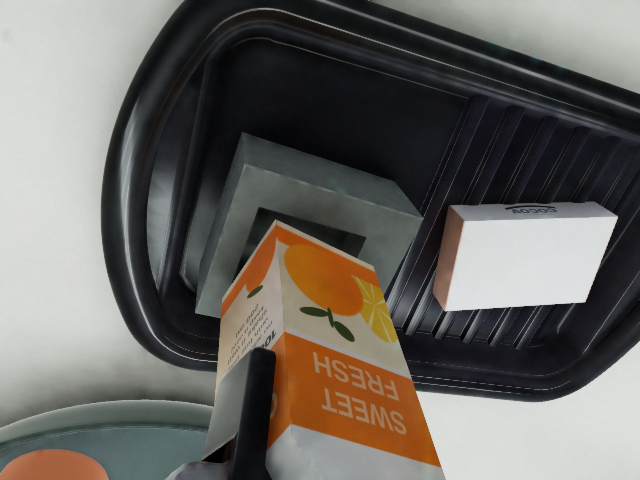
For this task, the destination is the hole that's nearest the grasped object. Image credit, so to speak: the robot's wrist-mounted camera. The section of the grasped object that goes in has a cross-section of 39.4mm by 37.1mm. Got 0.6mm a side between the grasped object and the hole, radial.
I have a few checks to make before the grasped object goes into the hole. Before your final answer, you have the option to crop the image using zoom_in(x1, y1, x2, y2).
zoom_in(100, 100, 480, 480)
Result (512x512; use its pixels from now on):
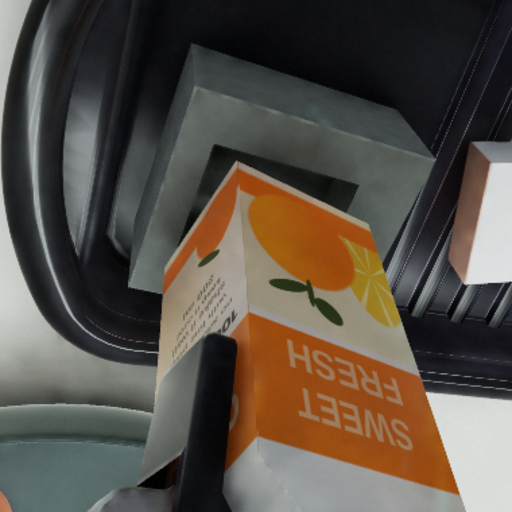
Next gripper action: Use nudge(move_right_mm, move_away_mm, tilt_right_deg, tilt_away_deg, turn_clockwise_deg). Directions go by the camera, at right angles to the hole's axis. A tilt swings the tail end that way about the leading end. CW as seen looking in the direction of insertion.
nudge(0.5, -0.5, 3, -4, -11)
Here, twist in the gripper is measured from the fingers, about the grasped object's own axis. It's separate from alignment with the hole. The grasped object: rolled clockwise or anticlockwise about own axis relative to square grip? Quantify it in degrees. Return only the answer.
1° clockwise
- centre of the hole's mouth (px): (264,226)
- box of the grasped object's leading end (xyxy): [163, 160, 369, 316]
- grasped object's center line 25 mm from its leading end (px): (275,315)
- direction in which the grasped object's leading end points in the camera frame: [-0.12, -0.56, 0.82]
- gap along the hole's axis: 8 mm
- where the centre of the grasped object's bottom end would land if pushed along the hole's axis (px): (262,228)
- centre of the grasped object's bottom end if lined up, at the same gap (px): (268,243)
